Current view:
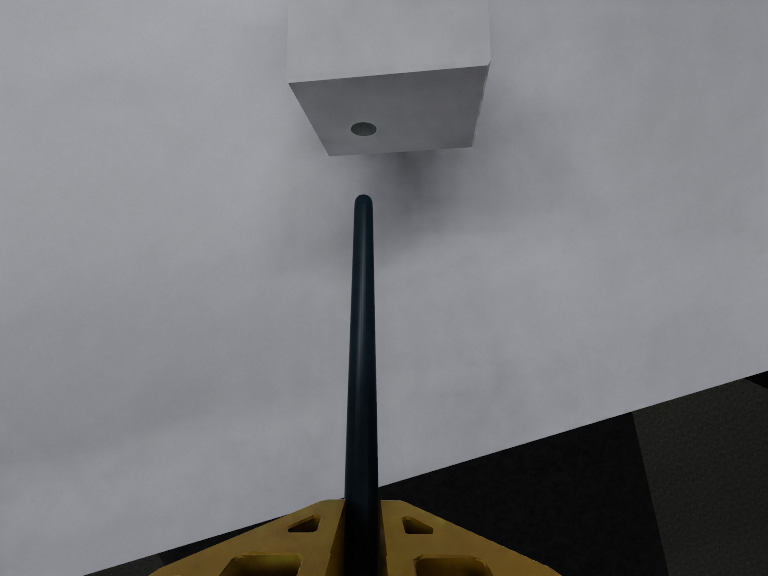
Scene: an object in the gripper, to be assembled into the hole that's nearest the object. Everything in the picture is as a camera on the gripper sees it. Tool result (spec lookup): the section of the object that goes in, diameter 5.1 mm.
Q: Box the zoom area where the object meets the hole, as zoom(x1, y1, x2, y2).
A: zoom(220, 80, 470, 330)
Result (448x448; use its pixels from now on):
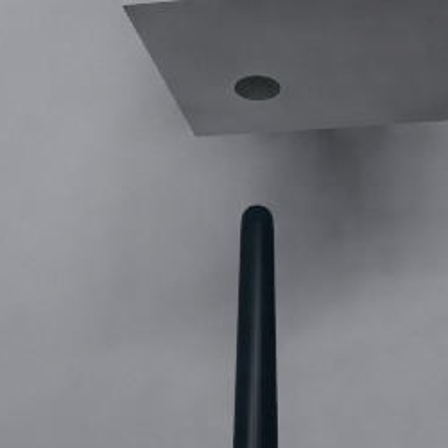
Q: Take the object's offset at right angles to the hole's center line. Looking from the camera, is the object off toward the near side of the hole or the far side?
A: Far side
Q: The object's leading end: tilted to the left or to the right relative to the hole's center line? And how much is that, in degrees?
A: 0 degrees
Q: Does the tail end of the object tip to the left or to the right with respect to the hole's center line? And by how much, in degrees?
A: 0 degrees
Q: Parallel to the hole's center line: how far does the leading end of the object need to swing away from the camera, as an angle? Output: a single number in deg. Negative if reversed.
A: -2
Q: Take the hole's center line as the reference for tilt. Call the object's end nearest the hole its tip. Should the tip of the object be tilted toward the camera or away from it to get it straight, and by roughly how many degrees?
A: Toward the camera, 2°
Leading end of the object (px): [257, 206]
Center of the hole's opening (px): [257, 88]
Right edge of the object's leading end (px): [272, 207]
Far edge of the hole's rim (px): [257, 100]
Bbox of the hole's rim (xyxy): [234, 75, 280, 100]
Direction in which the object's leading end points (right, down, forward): [0.00, -0.98, 0.18]
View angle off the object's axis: 67 degrees
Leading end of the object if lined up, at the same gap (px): [257, 200]
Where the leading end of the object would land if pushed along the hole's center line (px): [257, 97]
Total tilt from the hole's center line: 2 degrees
